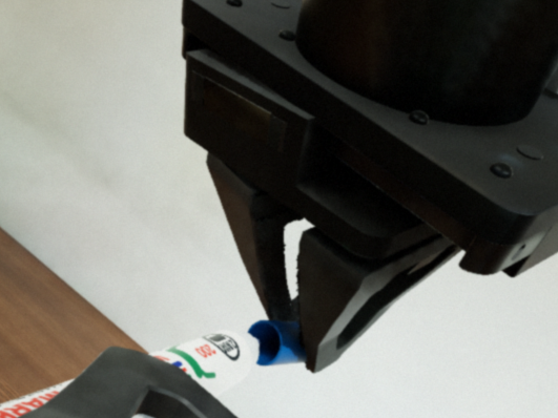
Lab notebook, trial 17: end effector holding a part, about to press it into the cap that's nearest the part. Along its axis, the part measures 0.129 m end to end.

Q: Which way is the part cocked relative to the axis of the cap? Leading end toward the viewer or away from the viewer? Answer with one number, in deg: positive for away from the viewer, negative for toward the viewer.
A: 17

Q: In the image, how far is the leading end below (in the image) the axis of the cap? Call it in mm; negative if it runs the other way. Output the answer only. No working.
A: 0

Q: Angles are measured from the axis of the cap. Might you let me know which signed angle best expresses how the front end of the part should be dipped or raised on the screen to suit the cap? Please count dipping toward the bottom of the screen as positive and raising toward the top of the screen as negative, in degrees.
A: +9°

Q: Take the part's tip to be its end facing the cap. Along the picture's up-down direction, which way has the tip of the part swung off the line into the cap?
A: Upward

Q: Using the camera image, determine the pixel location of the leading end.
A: (256, 342)

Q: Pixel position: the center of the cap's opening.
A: (263, 343)

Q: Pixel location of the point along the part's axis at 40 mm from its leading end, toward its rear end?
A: (208, 365)

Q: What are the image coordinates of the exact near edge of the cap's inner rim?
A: (280, 343)

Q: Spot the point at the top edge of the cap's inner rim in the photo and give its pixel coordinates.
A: (263, 322)

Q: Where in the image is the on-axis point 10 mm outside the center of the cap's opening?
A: (245, 343)

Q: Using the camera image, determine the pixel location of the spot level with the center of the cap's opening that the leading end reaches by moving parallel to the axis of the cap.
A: (261, 342)
